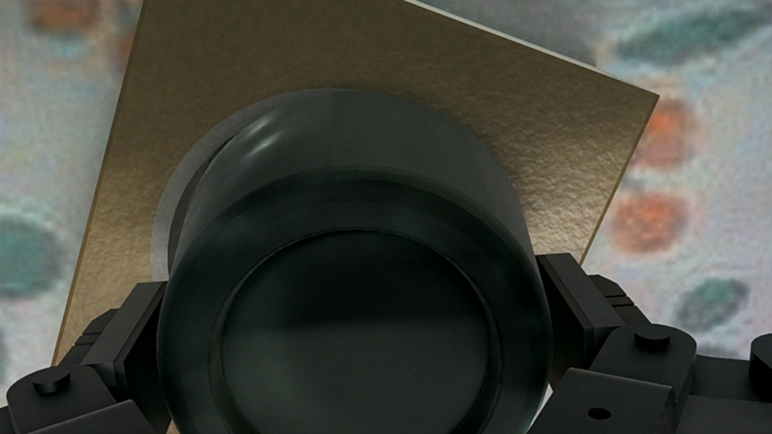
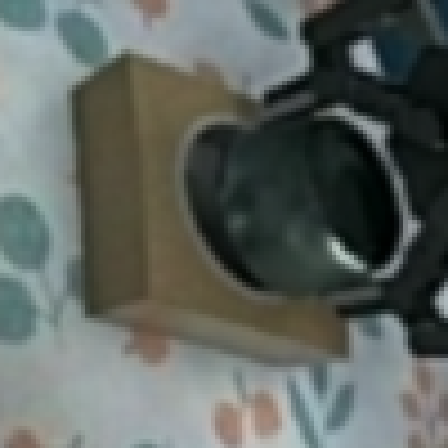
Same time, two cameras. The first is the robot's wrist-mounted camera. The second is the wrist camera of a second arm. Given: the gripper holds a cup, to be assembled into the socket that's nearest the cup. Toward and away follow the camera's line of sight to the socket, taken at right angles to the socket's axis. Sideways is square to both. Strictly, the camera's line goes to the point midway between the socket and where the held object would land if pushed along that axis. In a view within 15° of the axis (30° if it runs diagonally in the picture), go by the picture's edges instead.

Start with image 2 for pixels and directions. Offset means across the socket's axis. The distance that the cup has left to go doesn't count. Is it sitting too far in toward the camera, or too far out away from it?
Too far out away from it

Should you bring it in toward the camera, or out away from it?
In toward the camera

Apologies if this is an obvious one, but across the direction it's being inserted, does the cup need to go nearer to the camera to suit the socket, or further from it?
nearer

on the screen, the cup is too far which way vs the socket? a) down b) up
a

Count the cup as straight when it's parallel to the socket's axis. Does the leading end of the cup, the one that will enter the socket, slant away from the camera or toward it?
toward

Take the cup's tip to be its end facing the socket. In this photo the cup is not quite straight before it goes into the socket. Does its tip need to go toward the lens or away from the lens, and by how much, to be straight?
Away from the lens, 2°

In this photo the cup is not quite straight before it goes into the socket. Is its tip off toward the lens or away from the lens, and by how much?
Toward the lens, 2°
